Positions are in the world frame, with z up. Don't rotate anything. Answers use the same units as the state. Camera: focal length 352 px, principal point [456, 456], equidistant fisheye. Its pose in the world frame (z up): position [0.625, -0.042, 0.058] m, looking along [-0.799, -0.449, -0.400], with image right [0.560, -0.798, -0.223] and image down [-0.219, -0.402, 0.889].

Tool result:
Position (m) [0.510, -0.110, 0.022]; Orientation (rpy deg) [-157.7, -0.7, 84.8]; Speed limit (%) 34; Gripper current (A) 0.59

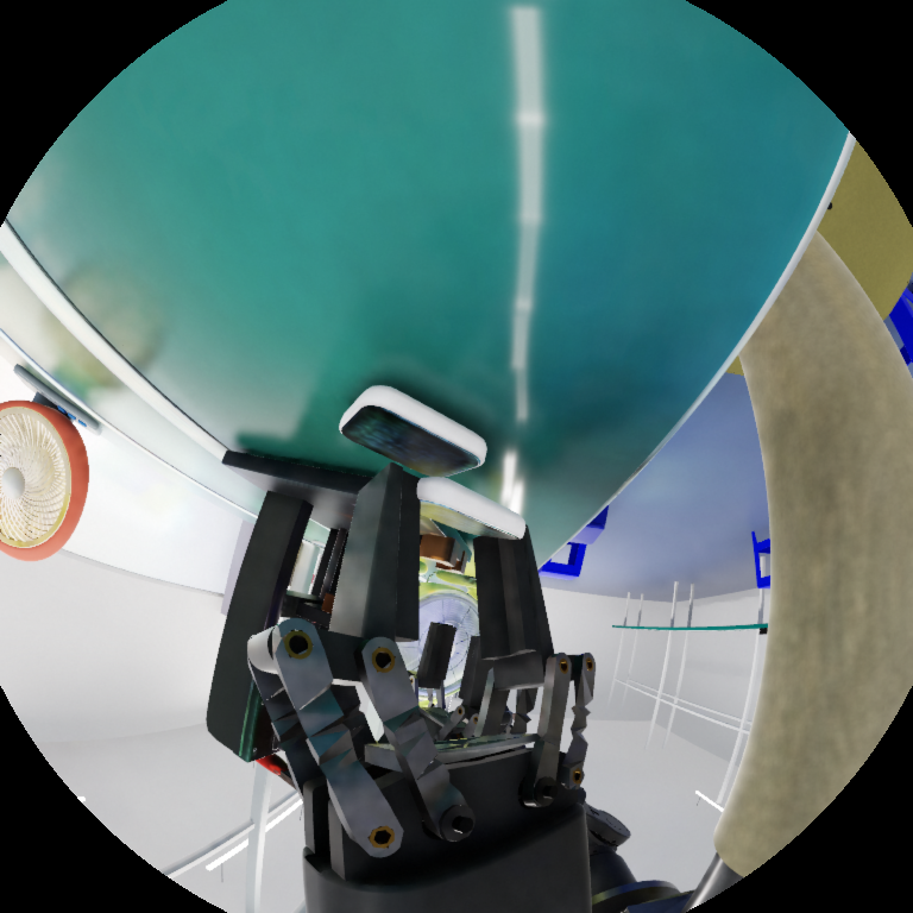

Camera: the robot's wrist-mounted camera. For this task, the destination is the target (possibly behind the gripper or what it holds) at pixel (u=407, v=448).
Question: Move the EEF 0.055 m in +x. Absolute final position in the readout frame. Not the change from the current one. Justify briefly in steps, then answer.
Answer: Now at [0.510, -0.110, 0.022]
Move by [0.055, 0.000, 0.000]
x: 0.510 + 0.055 = 0.565
y: -0.110 + 0.000 = -0.110
z: 0.022 + 0.000 = 0.022
So: [0.565, -0.110, 0.022]
